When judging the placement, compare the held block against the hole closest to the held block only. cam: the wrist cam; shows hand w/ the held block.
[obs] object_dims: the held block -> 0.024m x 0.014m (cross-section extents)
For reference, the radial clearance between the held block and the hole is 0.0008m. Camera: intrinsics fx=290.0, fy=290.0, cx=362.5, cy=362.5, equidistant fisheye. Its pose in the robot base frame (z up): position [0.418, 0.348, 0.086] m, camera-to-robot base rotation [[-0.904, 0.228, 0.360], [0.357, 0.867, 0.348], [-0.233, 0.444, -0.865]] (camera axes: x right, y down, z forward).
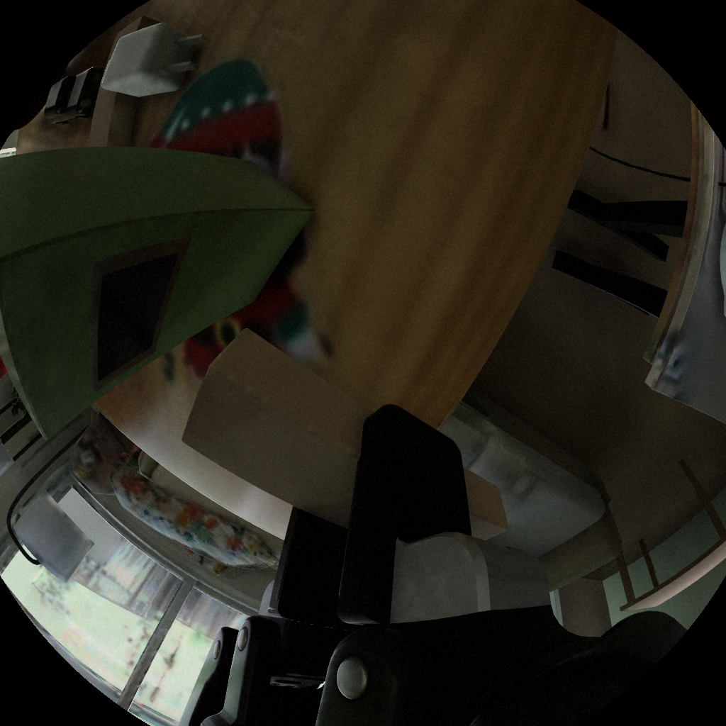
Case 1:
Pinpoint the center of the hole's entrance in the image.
(131,320)

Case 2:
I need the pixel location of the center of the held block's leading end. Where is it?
(208,386)

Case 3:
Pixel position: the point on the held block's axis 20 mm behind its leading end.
(294,441)

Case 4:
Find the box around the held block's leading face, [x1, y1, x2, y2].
[179, 325, 246, 441]

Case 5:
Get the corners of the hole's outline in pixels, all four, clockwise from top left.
(102,276), (179,252), (151,347), (98,381)

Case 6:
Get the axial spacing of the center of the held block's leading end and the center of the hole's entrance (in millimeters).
18

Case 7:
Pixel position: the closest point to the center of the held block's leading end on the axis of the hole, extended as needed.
(194,389)

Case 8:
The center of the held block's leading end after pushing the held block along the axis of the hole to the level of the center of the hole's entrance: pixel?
(151,326)

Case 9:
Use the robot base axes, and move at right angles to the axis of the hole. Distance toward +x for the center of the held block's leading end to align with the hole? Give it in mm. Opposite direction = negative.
-4

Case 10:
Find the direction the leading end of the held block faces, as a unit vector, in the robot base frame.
[0.50, -0.85, 0.16]

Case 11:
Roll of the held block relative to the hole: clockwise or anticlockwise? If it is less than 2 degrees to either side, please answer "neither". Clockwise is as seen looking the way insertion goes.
Clockwise

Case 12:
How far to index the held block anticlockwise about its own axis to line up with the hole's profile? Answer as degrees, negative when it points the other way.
+4

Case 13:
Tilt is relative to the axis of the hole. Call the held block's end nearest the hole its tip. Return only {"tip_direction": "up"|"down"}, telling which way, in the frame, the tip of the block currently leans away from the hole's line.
{"tip_direction": "down"}

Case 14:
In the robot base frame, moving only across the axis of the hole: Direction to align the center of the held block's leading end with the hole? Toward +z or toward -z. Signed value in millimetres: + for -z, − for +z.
-6

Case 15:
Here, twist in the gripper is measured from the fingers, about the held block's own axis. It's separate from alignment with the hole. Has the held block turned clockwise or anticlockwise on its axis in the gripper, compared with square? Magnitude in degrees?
3 degrees clockwise

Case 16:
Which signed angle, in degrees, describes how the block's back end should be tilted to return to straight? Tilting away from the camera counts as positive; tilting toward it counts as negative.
-4°

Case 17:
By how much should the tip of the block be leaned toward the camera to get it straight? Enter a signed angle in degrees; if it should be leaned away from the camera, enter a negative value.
-4°

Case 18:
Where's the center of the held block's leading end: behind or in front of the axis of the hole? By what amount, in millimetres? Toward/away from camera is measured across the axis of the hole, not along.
8 mm behind

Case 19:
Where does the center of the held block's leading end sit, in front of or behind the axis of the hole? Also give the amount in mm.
8 mm behind
